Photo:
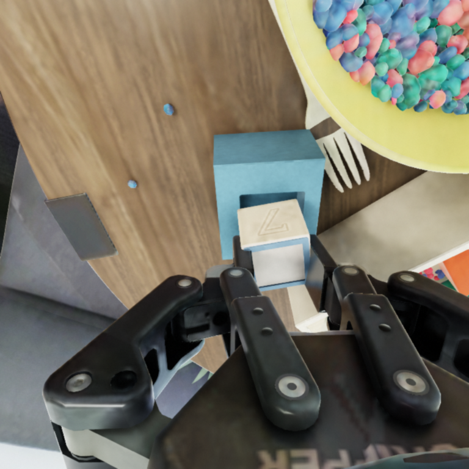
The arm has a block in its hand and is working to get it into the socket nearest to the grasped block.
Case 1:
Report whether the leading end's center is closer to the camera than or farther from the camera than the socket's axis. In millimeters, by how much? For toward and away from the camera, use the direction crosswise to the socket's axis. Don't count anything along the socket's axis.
0.7 mm closer

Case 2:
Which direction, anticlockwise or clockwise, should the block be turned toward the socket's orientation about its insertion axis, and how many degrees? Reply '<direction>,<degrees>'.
clockwise,8

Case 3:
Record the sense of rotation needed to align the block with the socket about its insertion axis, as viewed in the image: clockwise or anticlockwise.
clockwise

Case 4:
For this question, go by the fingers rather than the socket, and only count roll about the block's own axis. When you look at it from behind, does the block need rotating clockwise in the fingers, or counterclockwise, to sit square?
clockwise

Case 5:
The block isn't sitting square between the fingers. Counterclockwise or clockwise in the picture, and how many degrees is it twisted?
Counterclockwise, 12°

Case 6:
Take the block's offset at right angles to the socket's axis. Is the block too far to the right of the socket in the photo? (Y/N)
N

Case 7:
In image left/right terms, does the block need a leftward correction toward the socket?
No

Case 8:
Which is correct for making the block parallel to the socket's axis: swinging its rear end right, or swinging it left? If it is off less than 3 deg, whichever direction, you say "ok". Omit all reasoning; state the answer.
ok

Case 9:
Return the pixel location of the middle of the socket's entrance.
[271, 219]

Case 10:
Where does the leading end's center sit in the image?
[270, 226]

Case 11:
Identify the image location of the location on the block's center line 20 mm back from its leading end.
[276, 252]

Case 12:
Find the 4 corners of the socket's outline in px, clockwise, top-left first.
[239, 194], [305, 190], [300, 242], [241, 246]

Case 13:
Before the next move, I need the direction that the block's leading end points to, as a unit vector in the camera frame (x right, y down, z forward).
[-0.06, -0.62, 0.78]

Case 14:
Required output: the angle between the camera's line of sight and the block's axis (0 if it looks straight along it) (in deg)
38

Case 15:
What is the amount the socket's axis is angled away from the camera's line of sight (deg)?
36

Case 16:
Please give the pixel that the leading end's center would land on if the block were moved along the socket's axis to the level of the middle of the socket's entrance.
[268, 219]
